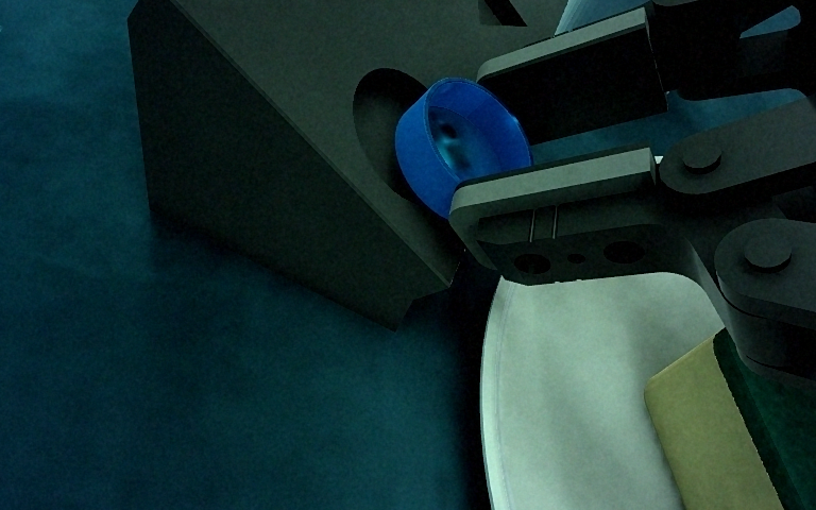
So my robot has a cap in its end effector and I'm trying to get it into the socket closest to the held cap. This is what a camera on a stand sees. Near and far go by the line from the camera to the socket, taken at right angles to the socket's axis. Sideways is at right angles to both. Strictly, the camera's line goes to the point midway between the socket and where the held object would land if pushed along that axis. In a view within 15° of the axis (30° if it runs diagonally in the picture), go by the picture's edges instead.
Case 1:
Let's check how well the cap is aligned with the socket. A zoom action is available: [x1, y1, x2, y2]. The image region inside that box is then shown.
[230, 0, 600, 370]
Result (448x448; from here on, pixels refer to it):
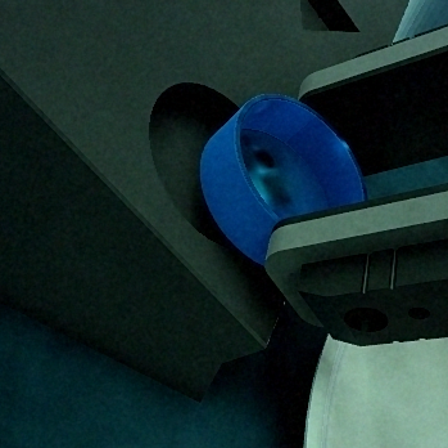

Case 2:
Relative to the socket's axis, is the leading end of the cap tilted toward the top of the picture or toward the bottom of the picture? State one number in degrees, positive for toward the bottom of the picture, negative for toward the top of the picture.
8

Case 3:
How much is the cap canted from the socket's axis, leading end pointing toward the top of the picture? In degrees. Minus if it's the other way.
-8

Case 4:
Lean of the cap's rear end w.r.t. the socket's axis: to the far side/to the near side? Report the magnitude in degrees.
Near side, 4°

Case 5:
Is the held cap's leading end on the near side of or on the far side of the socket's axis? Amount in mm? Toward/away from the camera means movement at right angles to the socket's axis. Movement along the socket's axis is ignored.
Far side, 2.8 mm
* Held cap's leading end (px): [267, 198]
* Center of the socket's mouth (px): [220, 165]
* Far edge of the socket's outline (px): [264, 142]
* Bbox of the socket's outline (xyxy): [149, 82, 280, 250]
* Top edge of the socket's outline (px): [175, 84]
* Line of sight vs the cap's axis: 50°
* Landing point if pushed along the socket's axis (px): [253, 205]
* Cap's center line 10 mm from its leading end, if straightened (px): [309, 175]
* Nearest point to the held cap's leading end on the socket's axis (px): [234, 156]
